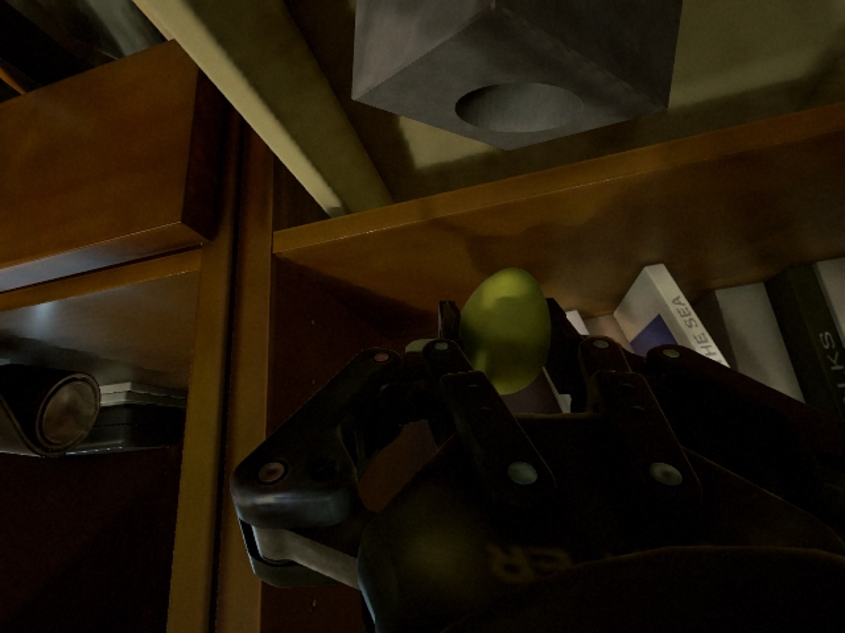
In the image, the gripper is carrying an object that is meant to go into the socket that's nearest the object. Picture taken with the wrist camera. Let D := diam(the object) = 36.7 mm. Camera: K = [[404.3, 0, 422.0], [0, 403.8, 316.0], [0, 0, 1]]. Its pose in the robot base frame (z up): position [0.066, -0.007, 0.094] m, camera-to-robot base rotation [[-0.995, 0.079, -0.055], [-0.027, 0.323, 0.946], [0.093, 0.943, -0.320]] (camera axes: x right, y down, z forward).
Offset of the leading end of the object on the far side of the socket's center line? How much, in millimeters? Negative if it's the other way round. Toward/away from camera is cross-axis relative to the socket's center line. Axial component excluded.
7.5

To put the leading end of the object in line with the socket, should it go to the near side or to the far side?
near side

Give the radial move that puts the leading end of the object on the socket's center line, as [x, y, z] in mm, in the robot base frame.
[7.0, -5.6, 1.6]

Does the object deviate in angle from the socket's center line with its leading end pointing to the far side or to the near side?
near side

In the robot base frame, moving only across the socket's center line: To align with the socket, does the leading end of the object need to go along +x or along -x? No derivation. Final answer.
+x

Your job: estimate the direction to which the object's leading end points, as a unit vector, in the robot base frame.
[-0.09, -0.83, -0.55]

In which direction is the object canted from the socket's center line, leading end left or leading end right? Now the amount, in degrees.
right, 6.1°

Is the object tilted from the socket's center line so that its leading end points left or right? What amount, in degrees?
right, 6.1°

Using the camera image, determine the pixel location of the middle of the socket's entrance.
x=516, y=111

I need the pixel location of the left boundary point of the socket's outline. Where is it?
x=455, y=111

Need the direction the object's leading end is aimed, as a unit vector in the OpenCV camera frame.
[0.07, -0.80, -0.60]

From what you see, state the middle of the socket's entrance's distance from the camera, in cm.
14.5 cm

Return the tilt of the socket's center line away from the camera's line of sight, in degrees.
69.6°

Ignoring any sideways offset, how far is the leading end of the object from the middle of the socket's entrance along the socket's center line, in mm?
49.6 mm

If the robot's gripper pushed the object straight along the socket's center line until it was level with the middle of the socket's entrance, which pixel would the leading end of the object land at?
x=532, y=120
